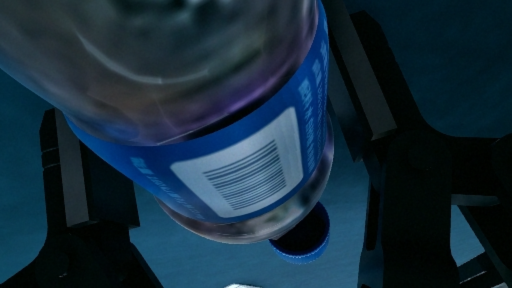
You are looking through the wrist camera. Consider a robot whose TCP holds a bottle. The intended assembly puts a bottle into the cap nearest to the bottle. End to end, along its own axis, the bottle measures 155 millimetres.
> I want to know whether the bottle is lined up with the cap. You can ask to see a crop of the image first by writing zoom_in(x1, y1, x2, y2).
zoom_in(170, 78, 380, 288)
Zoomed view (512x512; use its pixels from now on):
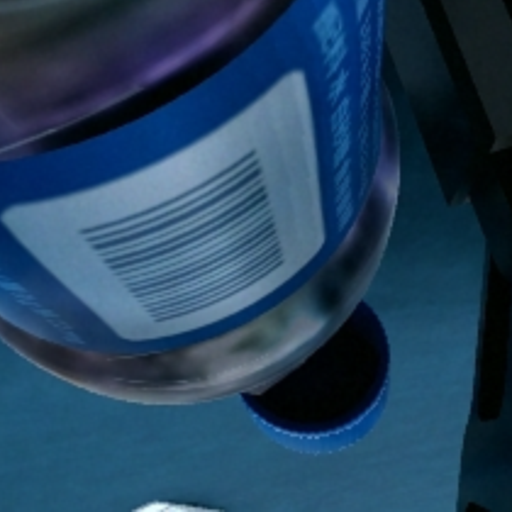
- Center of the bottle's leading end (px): (245, 325)
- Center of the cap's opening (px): (308, 353)
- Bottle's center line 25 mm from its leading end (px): (217, 270)
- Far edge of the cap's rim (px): (286, 292)
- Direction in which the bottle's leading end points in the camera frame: [0.20, 0.50, 0.84]
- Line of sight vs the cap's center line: 21 deg
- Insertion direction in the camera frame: [0.18, 0.52, 0.83]
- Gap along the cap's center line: 16.8 mm
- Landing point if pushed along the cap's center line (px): (258, 358)
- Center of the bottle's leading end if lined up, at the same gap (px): (299, 320)
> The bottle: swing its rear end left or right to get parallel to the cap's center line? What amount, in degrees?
1 deg right
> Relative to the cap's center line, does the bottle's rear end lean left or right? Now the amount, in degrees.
1 deg left
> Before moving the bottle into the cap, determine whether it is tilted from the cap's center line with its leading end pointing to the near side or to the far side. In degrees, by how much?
1 deg to the far side
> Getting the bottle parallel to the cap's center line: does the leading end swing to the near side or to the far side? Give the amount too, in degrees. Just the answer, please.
1 deg to the near side
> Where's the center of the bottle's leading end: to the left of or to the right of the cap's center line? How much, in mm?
9.5 mm left
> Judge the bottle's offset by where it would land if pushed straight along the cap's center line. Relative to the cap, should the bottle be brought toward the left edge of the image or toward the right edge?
It should be brought toward the right edge.
